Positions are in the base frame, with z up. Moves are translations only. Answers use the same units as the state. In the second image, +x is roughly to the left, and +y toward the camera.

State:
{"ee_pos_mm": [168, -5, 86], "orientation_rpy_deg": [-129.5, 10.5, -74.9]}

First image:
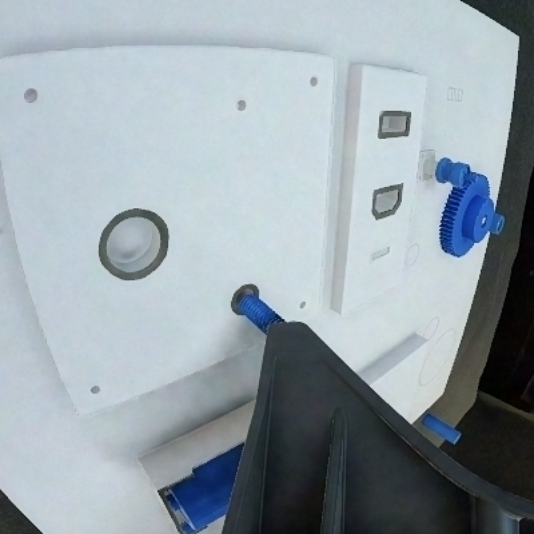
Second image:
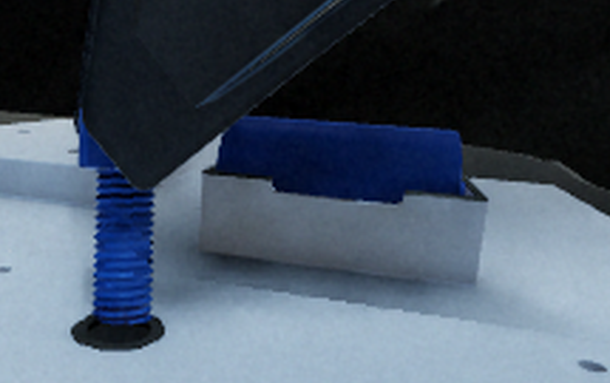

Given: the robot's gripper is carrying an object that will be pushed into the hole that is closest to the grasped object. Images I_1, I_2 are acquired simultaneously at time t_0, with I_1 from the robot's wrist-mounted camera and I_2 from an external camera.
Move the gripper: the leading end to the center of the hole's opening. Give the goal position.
[168, -5, 84]

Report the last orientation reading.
[-129.5, 10.5, -74.9]
